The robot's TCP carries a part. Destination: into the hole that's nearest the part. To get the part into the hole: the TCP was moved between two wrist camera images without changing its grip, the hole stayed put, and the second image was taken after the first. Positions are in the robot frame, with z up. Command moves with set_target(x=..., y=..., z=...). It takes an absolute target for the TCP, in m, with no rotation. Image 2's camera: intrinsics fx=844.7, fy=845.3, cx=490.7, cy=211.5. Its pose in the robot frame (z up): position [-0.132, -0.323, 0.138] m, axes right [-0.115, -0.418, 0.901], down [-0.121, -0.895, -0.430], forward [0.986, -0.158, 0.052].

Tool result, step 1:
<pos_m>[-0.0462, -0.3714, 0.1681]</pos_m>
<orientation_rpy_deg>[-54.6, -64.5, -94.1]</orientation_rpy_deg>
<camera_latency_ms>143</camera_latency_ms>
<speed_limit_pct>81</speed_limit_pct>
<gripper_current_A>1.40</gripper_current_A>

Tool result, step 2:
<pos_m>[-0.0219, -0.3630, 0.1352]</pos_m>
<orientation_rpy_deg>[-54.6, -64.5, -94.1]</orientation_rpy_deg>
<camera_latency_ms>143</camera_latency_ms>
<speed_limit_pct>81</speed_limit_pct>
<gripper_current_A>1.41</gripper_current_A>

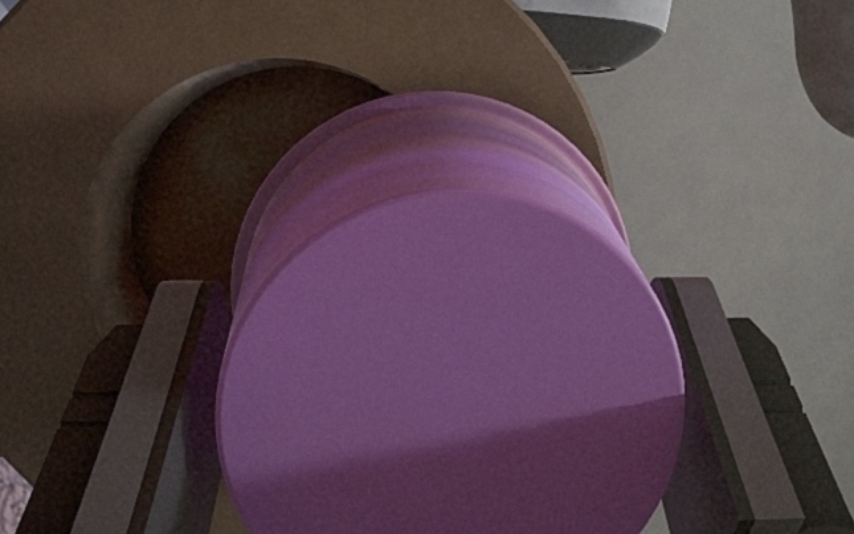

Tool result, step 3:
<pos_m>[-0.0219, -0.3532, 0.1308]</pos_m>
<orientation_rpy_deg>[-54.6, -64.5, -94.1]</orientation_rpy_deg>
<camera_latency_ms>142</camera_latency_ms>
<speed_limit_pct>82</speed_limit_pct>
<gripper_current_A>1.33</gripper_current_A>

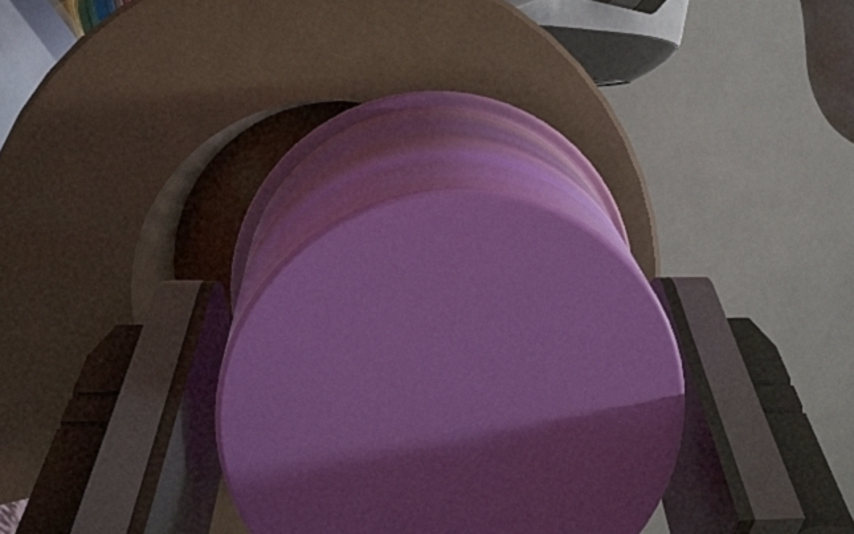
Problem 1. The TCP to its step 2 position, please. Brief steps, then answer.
Now at [-0.0219, -0.3532, 0.1308]
Move by [0.0000, -0.0098, 0.0044]
x: -0.0219 + 0.0000 = -0.0219
y: -0.3532 - 0.0098 = -0.3630
z: 0.1308 + 0.0044 = 0.1352
=> set_target(x=-0.0219, y=-0.3630, z=0.1352)
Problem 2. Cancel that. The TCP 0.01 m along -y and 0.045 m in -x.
set_target(x=-0.0669, y=-0.3632, z=0.1308)
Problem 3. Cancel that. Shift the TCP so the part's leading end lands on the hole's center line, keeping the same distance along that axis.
set_target(x=-0.0219, y=-0.3474, z=0.1136)
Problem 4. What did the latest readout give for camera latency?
142 ms
